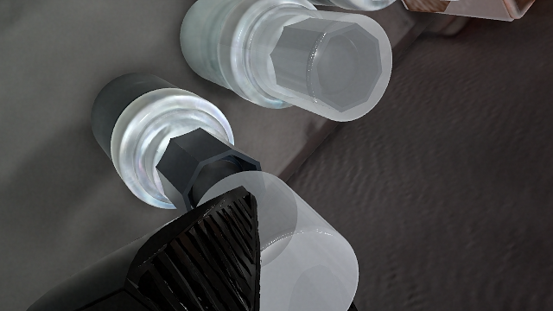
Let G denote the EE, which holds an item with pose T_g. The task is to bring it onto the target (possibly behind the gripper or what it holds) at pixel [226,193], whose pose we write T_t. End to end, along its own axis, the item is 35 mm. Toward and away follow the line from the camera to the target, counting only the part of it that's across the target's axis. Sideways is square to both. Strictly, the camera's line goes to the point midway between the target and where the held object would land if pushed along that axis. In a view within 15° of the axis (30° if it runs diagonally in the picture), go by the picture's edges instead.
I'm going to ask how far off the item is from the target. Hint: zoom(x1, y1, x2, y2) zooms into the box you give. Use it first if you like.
zoom(140, 80, 370, 310)
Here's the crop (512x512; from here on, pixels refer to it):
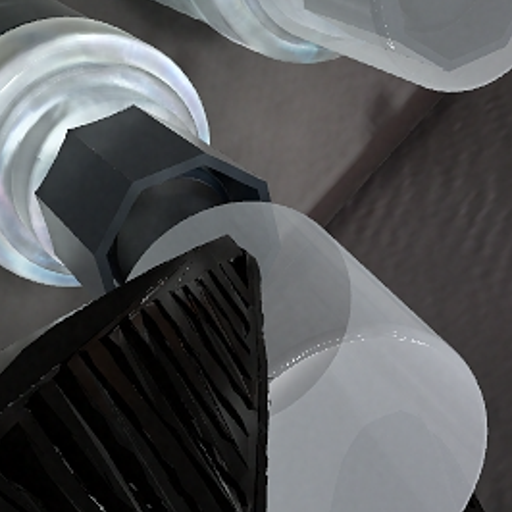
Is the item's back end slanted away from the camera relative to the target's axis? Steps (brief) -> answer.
Leading end at (236, 319)
30 mm back along its center line: (330, 445)
If it were straight, that would be at (366, 437)
The difference has a component of 20.2 px towards the camera
At about 7.03 px/mm, that's 20.2 / 7.03 = 2.9 mm
Its back end leans asin(2.9 / 30) = 6° that way, so its leading end points away from the camera
So: No
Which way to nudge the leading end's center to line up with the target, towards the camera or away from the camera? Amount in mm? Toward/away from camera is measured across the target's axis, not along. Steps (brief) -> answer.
Leading end at (236, 319), target at (192, 251)
Gap along the axis ≈ 6.2 mm
Pushed straight on, it lands at (215, 299)
Its miss has a component of 49.3 px away from the camera
Scale that way ≈ 6.47 px/mm
Offset = 49.3 / 6.47 = 7.6 mm
So: Towards, 7.6 mm
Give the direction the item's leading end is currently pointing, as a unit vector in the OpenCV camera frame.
[-0.37, -0.31, 0.88]
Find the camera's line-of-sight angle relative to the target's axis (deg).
33 degrees
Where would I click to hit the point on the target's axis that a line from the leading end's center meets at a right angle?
(213, 269)
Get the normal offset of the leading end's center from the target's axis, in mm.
8.1 mm
